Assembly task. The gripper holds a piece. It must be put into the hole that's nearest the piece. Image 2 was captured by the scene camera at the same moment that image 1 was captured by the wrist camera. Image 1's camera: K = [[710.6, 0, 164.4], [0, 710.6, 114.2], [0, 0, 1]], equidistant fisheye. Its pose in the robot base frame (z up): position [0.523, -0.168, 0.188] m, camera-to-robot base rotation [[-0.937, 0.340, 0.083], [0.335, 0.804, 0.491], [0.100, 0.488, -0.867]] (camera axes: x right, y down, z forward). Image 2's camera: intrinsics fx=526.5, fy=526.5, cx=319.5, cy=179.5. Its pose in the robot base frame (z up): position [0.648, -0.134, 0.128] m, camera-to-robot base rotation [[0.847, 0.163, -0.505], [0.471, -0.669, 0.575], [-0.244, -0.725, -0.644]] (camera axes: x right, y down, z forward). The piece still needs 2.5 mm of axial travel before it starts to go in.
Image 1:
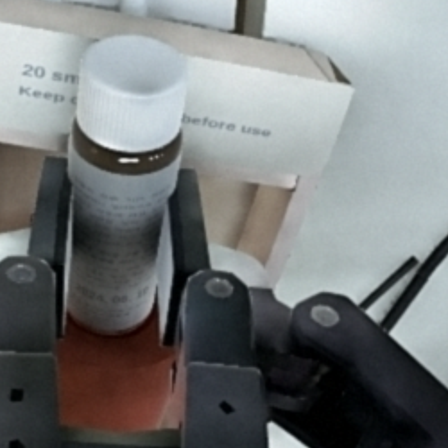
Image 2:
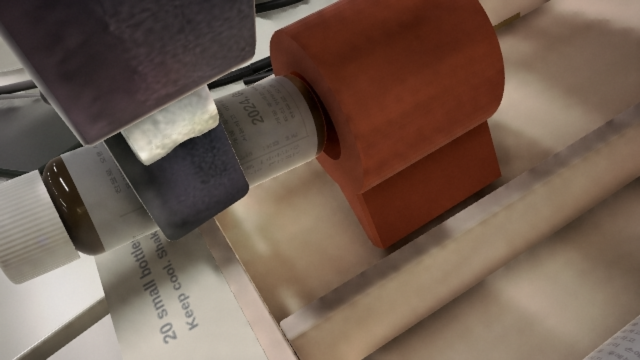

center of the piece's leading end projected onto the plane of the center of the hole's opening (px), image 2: [312, 110]

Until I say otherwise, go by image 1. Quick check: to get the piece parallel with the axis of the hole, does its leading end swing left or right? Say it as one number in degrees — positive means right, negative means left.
-3.8

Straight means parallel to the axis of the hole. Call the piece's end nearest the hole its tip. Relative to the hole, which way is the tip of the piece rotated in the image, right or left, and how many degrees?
Right, 3.8 degrees
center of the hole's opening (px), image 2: [313, 116]
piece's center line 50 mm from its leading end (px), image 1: [123, 167]
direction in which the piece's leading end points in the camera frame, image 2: [0.82, -0.39, 0.41]

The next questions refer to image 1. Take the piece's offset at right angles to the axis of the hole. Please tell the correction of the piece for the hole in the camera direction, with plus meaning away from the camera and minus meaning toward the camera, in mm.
+2 mm

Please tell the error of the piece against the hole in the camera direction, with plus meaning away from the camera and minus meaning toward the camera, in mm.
-2 mm
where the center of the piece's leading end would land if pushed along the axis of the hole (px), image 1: [106, 308]
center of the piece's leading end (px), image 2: [304, 114]

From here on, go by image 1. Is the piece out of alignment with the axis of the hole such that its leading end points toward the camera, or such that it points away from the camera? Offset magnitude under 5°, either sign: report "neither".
away

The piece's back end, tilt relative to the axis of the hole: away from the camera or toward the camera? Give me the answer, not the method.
toward
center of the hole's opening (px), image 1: [107, 302]
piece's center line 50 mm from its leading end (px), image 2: [123, 188]
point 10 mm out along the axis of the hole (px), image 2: [282, 133]
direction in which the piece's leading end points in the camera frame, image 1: [-0.12, 0.77, 0.63]
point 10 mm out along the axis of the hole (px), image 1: [113, 275]
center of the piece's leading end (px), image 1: [107, 301]

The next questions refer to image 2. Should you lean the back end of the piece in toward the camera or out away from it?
away

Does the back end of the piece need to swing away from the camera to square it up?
Yes

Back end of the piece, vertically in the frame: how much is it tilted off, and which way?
5.2°, up

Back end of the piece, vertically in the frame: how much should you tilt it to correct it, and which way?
5.2°, down
